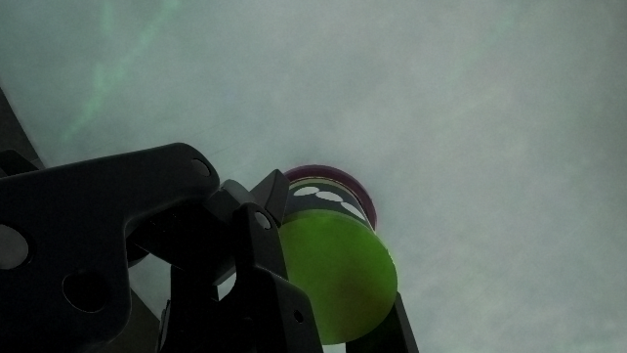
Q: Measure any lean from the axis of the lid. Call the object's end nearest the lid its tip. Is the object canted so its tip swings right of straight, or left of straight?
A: Left
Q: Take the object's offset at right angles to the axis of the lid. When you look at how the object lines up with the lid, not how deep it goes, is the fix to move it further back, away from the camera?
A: Yes
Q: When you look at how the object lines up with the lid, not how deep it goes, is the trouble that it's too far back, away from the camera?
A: No
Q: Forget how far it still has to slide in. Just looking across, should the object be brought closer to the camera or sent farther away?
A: farther away
